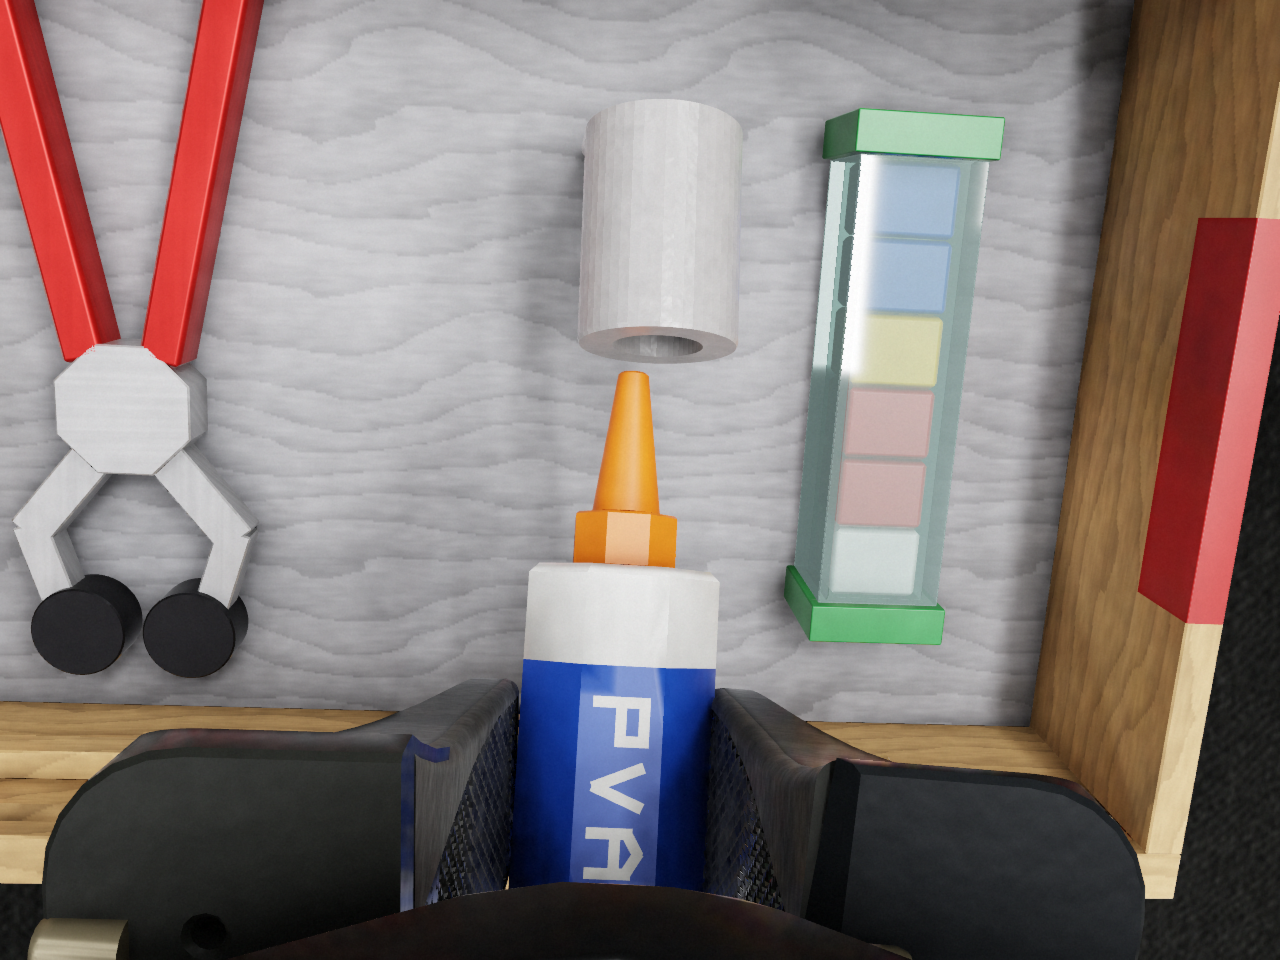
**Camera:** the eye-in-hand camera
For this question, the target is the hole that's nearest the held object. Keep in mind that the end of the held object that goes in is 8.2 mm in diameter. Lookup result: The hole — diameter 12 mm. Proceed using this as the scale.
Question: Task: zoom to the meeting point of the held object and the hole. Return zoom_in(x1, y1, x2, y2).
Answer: zoom_in(500, 280, 820, 600)
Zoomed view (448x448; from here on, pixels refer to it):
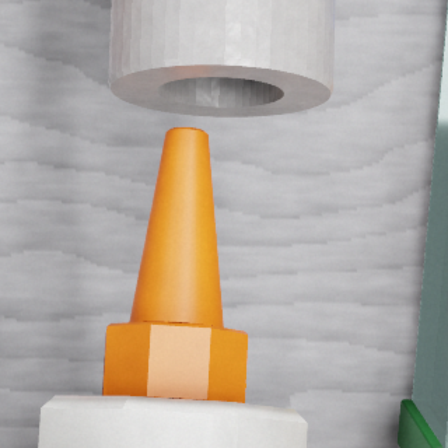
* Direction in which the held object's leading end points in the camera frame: [0.05, -0.99, 0.13]
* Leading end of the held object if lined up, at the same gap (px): [219, 128]

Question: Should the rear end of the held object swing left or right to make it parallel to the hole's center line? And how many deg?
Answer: 1° right
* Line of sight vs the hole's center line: 76°

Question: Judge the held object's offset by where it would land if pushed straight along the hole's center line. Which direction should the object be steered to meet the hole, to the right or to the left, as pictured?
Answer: It should be steered to the right.
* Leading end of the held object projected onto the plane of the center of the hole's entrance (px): [188, 95]
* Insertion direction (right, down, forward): [0.03, -0.99, 0.12]

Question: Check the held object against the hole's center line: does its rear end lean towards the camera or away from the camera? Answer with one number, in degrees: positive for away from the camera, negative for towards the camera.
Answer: -1
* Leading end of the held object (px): [187, 131]
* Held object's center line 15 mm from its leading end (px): [178, 287]
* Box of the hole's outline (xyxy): [156, 77, 284, 107]
